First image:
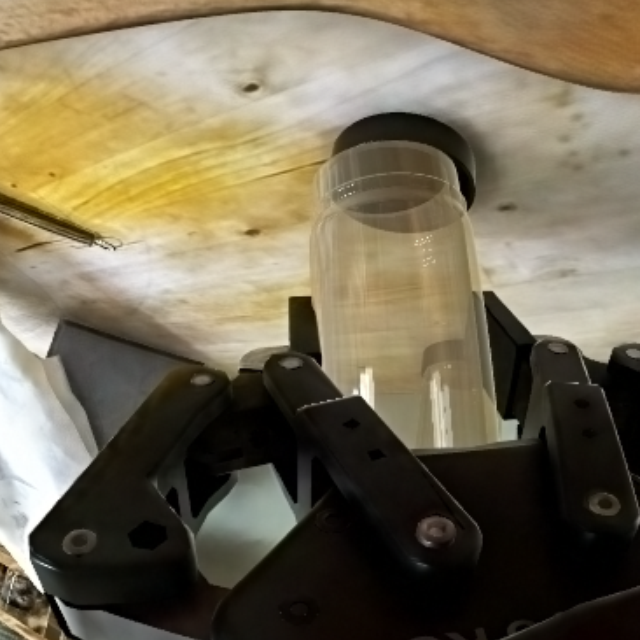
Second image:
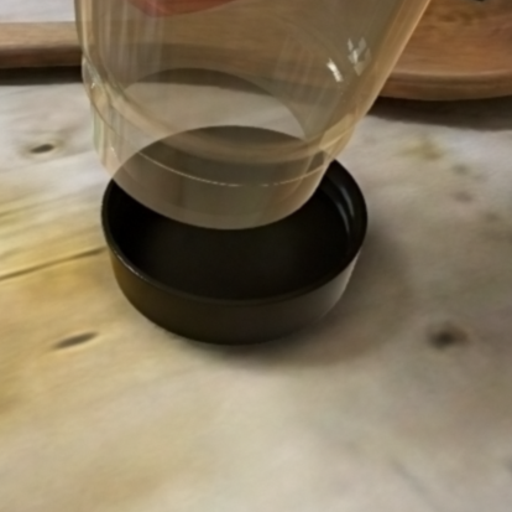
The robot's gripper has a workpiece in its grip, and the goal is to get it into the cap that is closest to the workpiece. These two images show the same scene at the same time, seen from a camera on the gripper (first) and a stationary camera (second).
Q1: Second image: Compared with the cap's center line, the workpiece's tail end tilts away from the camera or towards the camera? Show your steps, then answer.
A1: If it were straight, the workpiece would be seen about 57° from end-on
It's seen about 50° from end-on
Its tail end leans 57 - 50 = 7° towards the camera, so its leading end points away from the camera
So: towards
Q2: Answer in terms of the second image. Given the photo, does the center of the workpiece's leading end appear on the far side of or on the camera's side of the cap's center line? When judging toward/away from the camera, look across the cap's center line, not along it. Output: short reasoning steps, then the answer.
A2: The second image: leading end at (211, 135), cap at (233, 201)
The first image: leading end at (384, 183), cap at (400, 191)
Let g be the gap along the axis, d the offset away from the second image's camera, and s the offset to the right in the second image
s ≈ -4.5 mm
In the second image it looks 11.9 mm out along the axis: 0.76 g + 0.65 d + 0.02 s = 11.9
In the first image it looks -2.0 mm out along the axis: 0.79 g - 0.61 d - 0.03 s = -2.0
Solving: g = 6.1 mm, d = 11.4 mm
So: far side
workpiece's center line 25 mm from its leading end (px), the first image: (393, 257)
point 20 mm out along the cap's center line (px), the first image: (395, 242)
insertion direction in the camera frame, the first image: [0.19, -0.85, 0.49]
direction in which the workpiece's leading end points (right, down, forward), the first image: [-0.01, -0.91, 0.41]
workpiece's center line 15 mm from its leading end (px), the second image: (228, 62)
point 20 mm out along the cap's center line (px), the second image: (239, 98)
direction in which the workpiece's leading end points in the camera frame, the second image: [-0.17, 0.46, 0.87]
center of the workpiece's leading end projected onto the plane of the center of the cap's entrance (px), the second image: (211, 163)
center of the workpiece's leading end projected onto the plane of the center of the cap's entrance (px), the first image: (386, 167)
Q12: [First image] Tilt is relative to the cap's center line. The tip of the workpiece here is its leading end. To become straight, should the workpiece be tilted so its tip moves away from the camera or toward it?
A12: It should be tilted so its tip moves away from the camera.
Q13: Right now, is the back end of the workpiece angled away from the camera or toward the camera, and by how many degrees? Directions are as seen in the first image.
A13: Away from the camera, 7 degrees
